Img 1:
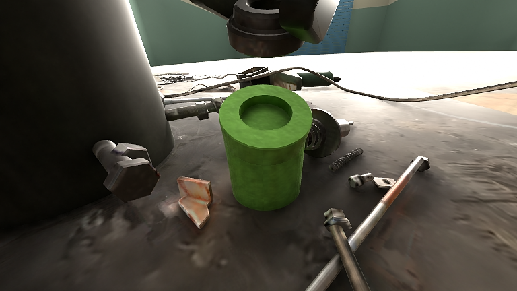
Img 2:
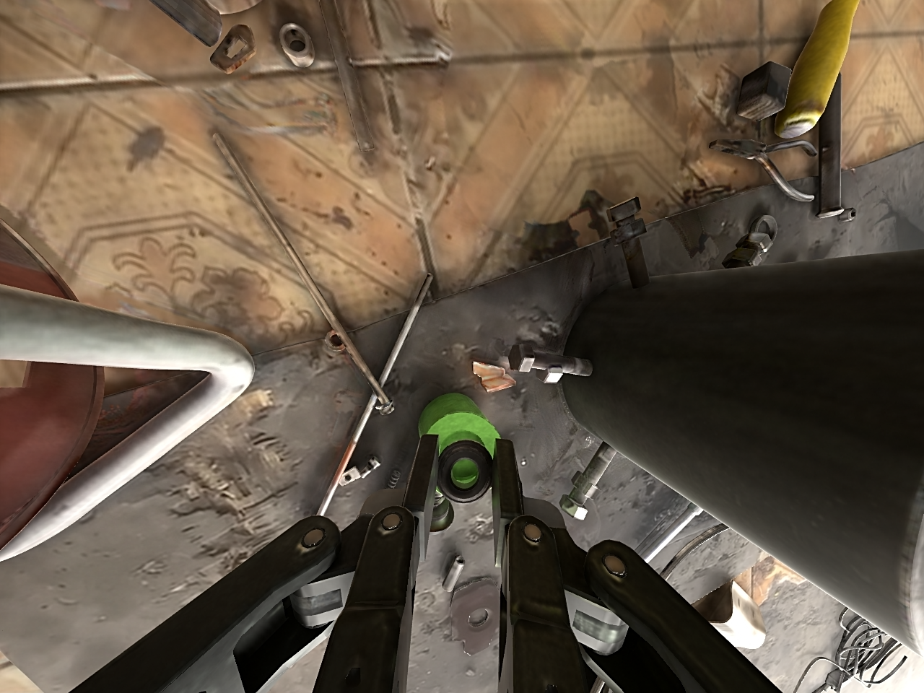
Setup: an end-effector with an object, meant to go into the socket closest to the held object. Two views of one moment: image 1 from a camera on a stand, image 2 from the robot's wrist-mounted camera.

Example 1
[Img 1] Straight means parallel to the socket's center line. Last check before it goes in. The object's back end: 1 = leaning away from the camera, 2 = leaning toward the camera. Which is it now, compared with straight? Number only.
2

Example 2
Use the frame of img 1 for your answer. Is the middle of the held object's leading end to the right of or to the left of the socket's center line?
Left

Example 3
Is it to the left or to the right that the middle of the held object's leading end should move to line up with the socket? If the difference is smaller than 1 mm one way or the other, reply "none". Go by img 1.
Right
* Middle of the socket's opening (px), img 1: [265, 110]
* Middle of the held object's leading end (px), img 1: [266, 40]
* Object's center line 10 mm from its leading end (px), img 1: [267, 2]
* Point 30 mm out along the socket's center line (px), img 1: [270, 43]
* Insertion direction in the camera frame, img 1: [-0.02, 0.60, 0.80]
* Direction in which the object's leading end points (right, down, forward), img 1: [0.01, 0.56, 0.83]
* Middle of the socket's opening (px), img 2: [462, 455]
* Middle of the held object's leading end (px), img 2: [464, 469]
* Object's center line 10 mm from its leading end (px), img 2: [464, 473]
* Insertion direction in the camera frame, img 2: [0.02, 0.17, 0.98]
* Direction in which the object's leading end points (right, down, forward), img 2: [0.02, 0.23, 0.97]
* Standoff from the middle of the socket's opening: 30.8 mm
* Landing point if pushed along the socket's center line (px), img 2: [465, 455]
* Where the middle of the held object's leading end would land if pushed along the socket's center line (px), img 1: [262, 109]

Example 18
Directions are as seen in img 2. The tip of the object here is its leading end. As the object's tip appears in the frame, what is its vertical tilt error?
Tip tilted down

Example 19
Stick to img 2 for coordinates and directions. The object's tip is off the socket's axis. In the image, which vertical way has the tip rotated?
Down
